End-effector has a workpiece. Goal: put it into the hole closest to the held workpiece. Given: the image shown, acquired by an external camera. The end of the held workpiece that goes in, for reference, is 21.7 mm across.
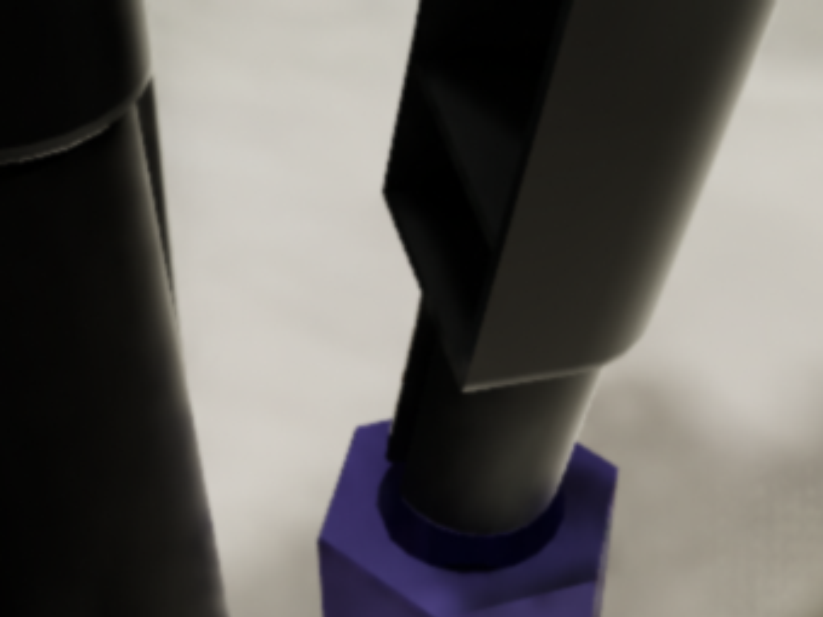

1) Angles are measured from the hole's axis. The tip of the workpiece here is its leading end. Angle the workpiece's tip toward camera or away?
toward
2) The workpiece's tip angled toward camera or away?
away
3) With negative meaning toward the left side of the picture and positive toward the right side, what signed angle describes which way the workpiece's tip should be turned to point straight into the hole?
+10°
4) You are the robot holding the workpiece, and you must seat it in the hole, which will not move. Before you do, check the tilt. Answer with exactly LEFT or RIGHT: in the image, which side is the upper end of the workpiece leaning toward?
RIGHT
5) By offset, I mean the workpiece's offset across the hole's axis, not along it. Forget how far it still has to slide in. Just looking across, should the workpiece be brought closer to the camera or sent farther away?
closer
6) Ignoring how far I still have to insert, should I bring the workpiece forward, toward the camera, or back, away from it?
I should bring it forward.
